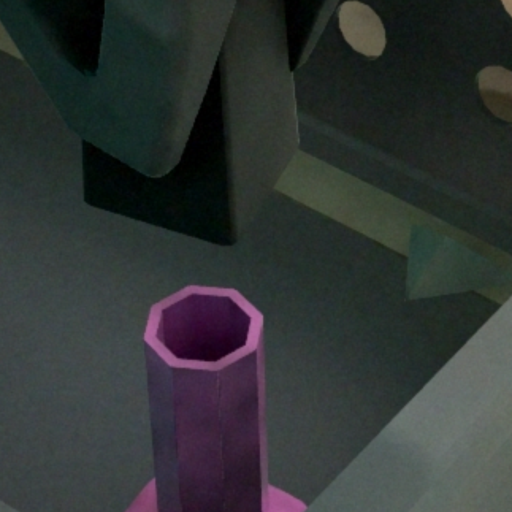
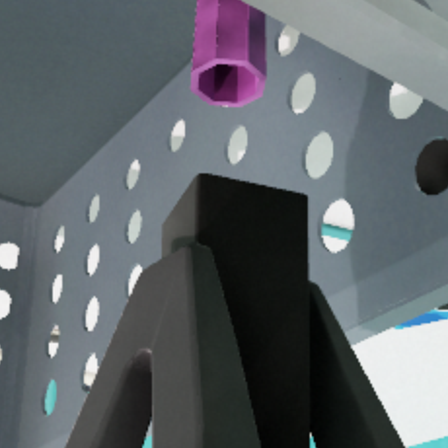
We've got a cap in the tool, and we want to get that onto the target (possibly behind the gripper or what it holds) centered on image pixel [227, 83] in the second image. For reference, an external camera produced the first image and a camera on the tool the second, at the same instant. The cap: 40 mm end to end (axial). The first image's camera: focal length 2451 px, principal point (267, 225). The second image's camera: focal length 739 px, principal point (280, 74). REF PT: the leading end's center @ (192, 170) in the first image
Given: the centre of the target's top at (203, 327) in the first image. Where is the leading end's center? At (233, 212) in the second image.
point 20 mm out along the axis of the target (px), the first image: (197, 210)
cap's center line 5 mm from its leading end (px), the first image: (190, 139)
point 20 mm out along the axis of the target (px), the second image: (224, 172)
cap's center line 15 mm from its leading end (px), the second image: (232, 298)
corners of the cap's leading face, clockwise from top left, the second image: (198, 171), (311, 195), (263, 247), (159, 228)
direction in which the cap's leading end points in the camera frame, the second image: [-0.04, -0.76, 0.64]
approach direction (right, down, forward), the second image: [-0.02, -0.76, 0.65]
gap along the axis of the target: 28 mm
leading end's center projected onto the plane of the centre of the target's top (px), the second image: (236, 84)
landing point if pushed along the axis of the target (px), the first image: (201, 336)
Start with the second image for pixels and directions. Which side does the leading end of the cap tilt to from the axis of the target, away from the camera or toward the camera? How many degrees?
0°
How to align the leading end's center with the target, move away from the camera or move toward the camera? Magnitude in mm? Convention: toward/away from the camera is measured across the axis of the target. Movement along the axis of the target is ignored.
0 mm
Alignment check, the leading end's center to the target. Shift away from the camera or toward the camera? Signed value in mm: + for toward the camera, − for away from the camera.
0
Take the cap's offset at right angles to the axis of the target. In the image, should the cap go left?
Yes
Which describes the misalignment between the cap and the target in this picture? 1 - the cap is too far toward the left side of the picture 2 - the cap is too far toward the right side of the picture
2
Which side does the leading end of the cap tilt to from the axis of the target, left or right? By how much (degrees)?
left, 1°
